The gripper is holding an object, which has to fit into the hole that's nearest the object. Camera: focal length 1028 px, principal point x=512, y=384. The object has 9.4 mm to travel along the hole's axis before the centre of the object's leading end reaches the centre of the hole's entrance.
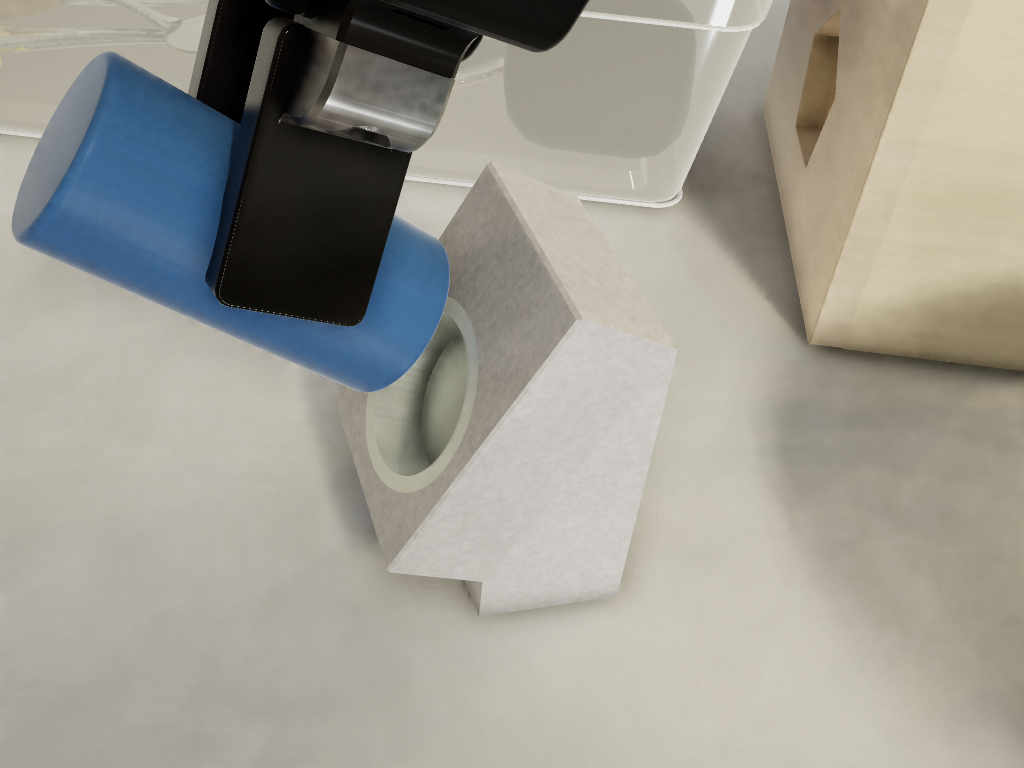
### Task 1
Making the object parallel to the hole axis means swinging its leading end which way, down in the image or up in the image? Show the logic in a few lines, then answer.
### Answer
Leading end at x=396, y=314
50 mm back along its center line: x=112, y=170
If it were straight, that would be at x=90, y=229
The difference has a component of 62.1 px up in the image
At about 7.22 px/mm, that's 62.1 / 7.22 = 8.6 mm
Its back end leans asin(8.6 / 50) = 10° that way, so its leading end points down in the image
Answer: up
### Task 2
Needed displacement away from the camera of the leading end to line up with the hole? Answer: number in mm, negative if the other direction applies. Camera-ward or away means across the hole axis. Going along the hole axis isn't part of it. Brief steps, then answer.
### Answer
Leading end at x=396, y=314, hole at x=417, y=392
Gap along the axis ≈ 9.4 mm
Pushed straight in, it lands at x=442, y=327
Its miss has a component of 8.3 px toward the camera
Scale that way ≈ 3.02 px/mm
Offset = 8.3 / 3.02 = 2.7 mm
Answer: 2.7
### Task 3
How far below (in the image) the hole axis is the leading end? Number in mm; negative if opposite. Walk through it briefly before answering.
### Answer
Leading end at x=396, y=314, hole at x=417, y=392
Gap along the axis ≈ 9.4 mm
Pushed straight in, it lands at x=442, y=327
Its miss has a component of 69.2 px up in the image
Scale that way ≈ 5.75 px/mm
Offset = 69.2 / 5.75 = 12.0 mm
Answer: -12.0
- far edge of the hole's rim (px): x=378, y=380
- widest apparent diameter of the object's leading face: 172 px
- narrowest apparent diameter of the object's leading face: 84 px
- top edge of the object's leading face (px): x=429, y=236
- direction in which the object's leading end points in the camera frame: [0.72, 0.36, 0.59]
